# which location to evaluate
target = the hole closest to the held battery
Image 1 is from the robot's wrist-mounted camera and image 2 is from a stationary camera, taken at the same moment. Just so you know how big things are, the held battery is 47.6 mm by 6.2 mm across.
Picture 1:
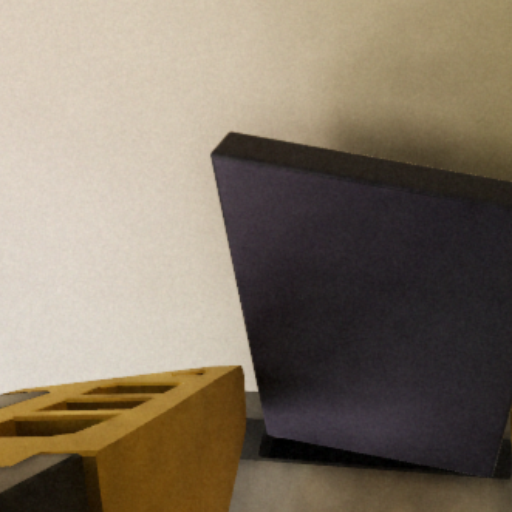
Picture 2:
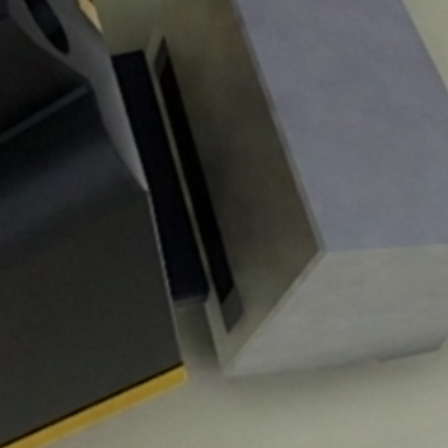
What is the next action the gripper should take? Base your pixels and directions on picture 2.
Tilt the held battery's tail end 10 degrees up in the image and 12 degrees towards the camera, pivoting on its leading end. Roll it 7 degrees counterclockwise, as seen from its tail end. Shift the held battery 0.06 cm down in the image and 0.09 cm towards the camera. Then slide it straight in.
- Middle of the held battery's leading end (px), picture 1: [382, 444]
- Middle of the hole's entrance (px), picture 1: [377, 448]
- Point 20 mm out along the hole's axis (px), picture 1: [377, 423]
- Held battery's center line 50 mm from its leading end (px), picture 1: [387, 279]
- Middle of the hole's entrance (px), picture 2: [192, 172]
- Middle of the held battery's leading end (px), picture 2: [175, 169]
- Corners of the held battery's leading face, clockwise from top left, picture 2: [144, 46], [211, 291], [209, 303], [144, 66]
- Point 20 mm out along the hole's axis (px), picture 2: [80, 176]
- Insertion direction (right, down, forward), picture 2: [0.96, -0.05, 0.28]
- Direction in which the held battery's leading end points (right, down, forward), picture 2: [0.98, -0.21, 0.06]
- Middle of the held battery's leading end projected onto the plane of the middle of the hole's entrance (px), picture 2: [191, 168]
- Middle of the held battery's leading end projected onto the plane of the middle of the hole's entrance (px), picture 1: [382, 447]

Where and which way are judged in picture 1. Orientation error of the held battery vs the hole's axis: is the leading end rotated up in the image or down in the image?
Down
